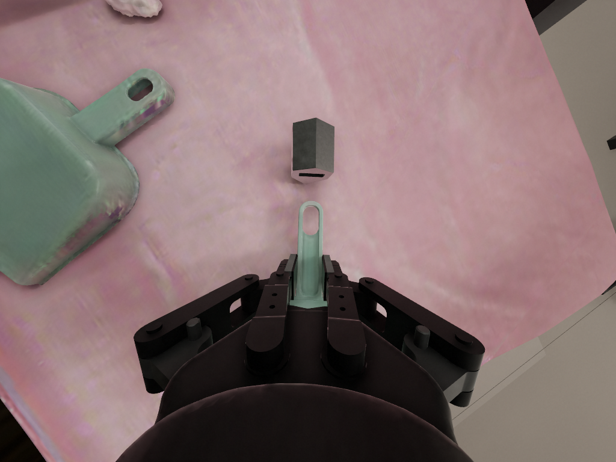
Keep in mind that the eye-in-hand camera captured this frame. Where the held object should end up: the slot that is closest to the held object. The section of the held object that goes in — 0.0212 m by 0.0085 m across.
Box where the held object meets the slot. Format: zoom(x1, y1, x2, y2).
zoom(230, 130, 380, 280)
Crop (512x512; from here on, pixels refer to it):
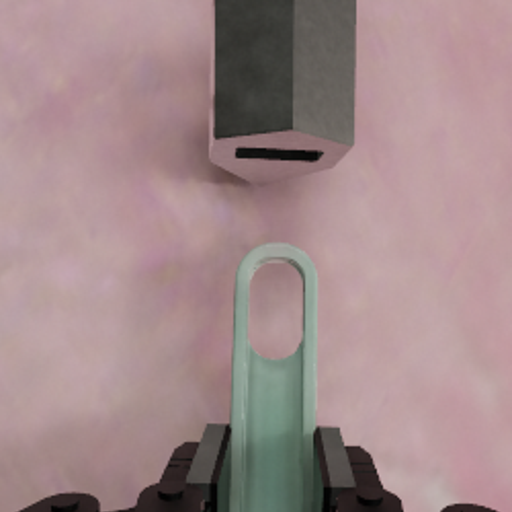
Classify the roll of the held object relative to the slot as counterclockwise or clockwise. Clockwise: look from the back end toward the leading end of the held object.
counterclockwise
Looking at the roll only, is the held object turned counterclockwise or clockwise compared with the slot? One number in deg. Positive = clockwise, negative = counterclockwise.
-9
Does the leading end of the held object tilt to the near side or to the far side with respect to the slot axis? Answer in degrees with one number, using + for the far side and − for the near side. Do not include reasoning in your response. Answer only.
+2
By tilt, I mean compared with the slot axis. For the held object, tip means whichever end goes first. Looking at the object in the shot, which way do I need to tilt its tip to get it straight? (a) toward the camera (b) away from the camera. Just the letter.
a
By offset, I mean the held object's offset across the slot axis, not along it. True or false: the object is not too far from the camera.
True
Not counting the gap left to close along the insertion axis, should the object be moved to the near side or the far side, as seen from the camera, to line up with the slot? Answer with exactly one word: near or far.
far
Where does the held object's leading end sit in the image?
(277, 244)
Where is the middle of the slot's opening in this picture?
(278, 154)
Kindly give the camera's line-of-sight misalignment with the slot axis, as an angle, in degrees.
74 degrees
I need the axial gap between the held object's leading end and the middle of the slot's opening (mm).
23.7 mm
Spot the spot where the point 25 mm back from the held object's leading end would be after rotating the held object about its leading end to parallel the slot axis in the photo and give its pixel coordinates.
(276, 342)
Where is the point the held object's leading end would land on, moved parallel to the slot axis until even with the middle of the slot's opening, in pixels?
(278, 150)
